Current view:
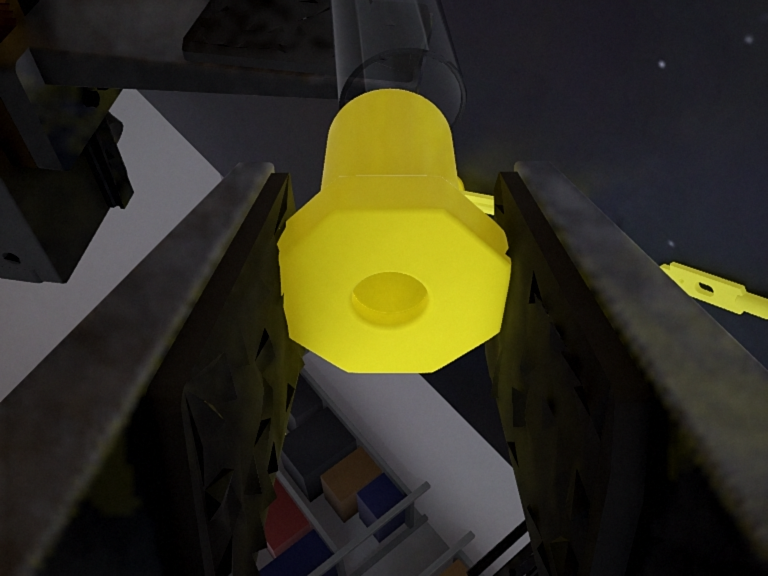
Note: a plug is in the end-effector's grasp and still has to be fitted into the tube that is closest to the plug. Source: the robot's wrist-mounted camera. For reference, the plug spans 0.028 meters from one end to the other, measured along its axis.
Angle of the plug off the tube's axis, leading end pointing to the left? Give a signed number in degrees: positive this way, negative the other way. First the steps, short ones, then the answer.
Leading end at x=389, y=144
20 mm back along its center line: x=390, y=245
If it were straight, that would be at x=408, y=261
The difference has a component of 15.0 px to the left
At about 9.13 px/mm, that's 15.0 / 9.13 = 1.6 mm
Its tail end leans asin(1.6 / 20) = 5° that way, so its leading end points to the right
Answer: -5
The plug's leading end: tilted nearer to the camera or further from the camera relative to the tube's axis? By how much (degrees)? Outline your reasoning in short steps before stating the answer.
Leading end at x=389, y=144
20 mm back along its center line: x=390, y=245
If it were straight, that would be at x=408, y=261
The difference has a component of 16.8 px nearer to the camera
At about 5.95 px/mm, that's 16.8 / 5.95 = 2.8 mm
Its tail end leans asin(2.8 / 20) = 8° that way, so its leading end points further from the camera
Answer: Further, 8°
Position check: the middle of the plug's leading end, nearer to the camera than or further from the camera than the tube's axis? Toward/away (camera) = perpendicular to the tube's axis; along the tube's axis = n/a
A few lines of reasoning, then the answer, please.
Leading end at x=389, y=144, tube at x=403, y=107
Gap along the axis ≈ 12.9 mm
Pushed straight in, it lands at x=380, y=84
Its miss has a component of 26.7 px nearer to the camera
Scale that way ≈ 5.81 px/mm
Offset = 26.7 / 5.81 = 4.6 mm
Answer: Nearer
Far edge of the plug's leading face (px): x=398, y=193
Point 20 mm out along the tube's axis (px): x=421, y=203
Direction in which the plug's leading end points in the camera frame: [0.01, -0.70, 0.71]
